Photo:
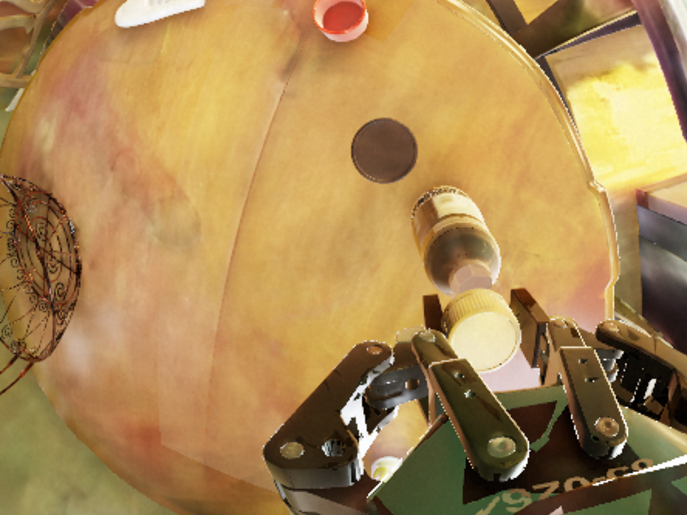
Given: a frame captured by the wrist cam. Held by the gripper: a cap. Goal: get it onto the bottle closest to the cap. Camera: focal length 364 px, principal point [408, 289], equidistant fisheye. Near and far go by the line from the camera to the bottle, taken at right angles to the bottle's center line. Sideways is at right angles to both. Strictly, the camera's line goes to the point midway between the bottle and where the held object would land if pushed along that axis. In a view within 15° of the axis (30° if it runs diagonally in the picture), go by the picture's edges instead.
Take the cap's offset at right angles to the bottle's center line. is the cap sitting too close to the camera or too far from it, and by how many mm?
too close to the camera, 7.8 mm
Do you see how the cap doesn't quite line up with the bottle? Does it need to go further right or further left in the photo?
It needs to go further right.
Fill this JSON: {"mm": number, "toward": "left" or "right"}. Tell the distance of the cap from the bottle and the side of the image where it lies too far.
{"mm": 6.2, "toward": "left"}
